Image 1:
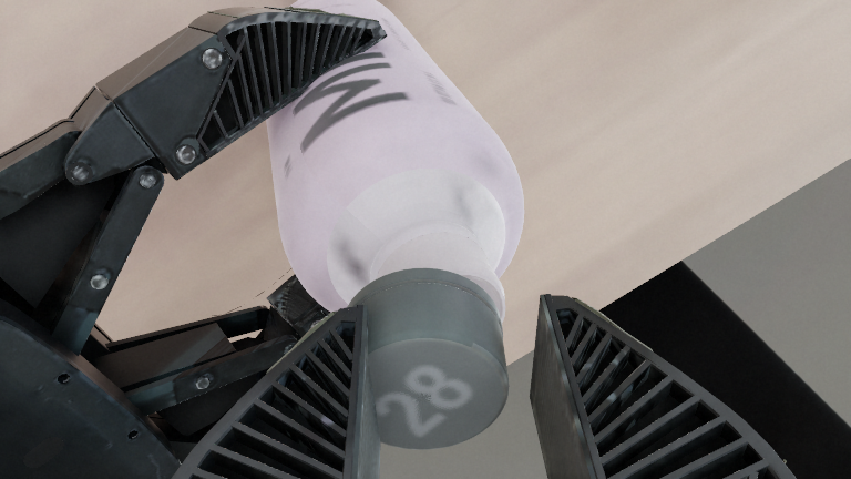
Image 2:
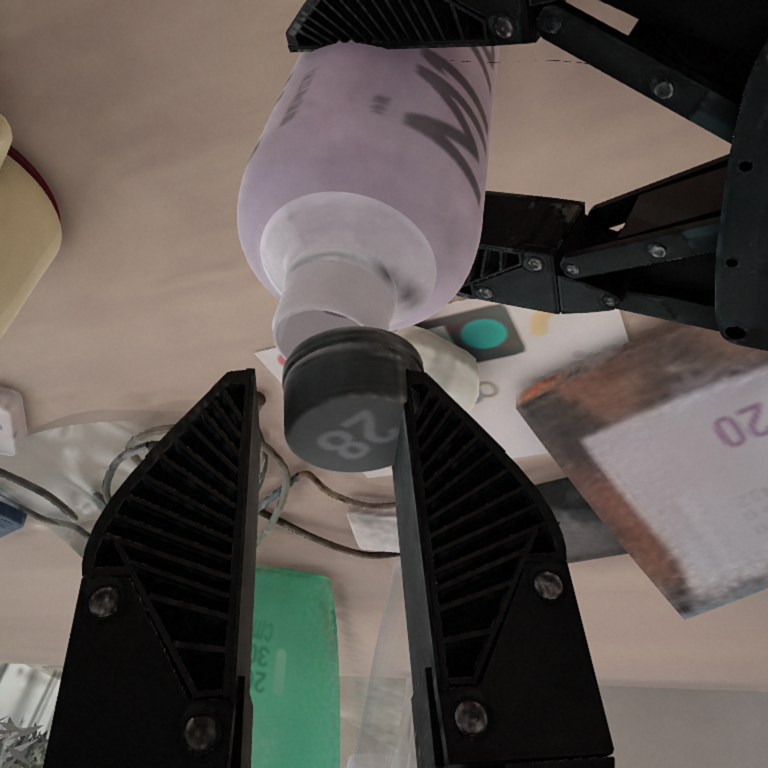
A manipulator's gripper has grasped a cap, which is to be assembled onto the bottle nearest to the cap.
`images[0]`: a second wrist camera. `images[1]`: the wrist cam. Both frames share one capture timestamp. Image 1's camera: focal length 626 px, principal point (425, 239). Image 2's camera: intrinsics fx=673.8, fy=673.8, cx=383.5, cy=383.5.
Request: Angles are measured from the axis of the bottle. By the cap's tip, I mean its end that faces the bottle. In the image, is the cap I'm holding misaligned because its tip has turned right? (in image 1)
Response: Yes
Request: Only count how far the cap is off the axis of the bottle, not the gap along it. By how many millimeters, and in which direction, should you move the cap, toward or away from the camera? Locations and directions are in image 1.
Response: 4.5 mm away from the camera
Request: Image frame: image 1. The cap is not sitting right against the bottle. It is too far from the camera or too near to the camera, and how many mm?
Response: Too near to the camera, by 4.5 mm.
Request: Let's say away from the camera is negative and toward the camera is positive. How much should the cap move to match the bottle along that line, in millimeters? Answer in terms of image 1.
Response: -4.5 mm
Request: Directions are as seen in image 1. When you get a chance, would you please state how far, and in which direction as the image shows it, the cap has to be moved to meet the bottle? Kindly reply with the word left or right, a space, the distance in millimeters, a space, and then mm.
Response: right 5.8 mm
